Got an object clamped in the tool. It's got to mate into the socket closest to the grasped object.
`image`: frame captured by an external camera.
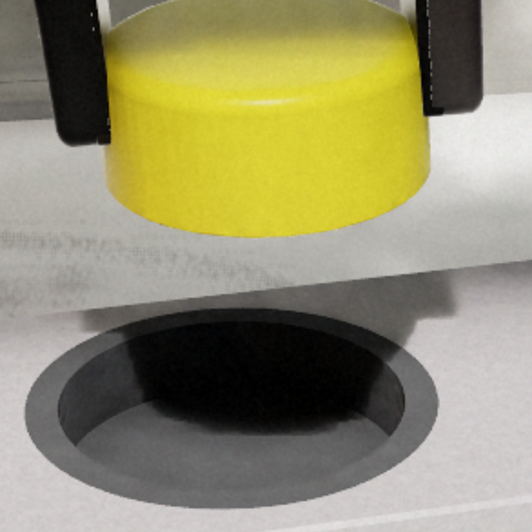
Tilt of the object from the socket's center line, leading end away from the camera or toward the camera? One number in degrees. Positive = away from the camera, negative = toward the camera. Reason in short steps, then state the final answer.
If it were straight, the object would be seen about 68° from end-on
It's seen about 66° from end-on
Its top leans 68 - 66 = 2° toward the camera, so its leading end points away from the camera
=> 2
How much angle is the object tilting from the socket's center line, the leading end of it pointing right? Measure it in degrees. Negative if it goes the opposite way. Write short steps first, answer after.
Leading end at x=267, y=167
10 mm back along its center line: x=264, y=91
If it were straight, that would be at x=266, y=89
The difference has a component of 1.4 px left
At about 8.36 px/mm, that's 1.4 / 8.36 = 0.2 mm
Its top leans asin(0.2 / 10) = 1° that way, so its leading end points right
=> 1
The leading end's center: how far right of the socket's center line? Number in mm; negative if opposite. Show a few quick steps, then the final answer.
Leading end at x=267, y=167, socket at x=231, y=398
Gap along the axis ≈ 29.6 mm
Pushed straight in, it lands at x=271, y=382
Its miss has a component of 39.7 px right
Scale that way ≈ 7.89 px/mm
Offset = 39.7 / 7.89 = 5.0 mm
=> 5.0
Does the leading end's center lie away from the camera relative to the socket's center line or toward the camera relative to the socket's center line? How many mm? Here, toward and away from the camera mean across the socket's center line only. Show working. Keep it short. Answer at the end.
Leading end at x=267, y=167, socket at x=231, y=398
Gap along the axis ≈ 29.6 mm
Pushed straight in, it lands at x=271, y=382
Its miss has a component of 15.6 px away from the camera
Scale that way ≈ 3.78 px/mm
Offset = 15.6 / 3.78 = 4.1 mm
=> away, 4.1 mm
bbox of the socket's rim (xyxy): [58, 321, 404, 490]
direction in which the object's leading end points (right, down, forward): [0.03, 0.90, 0.43]
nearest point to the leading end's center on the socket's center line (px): x=226, y=181
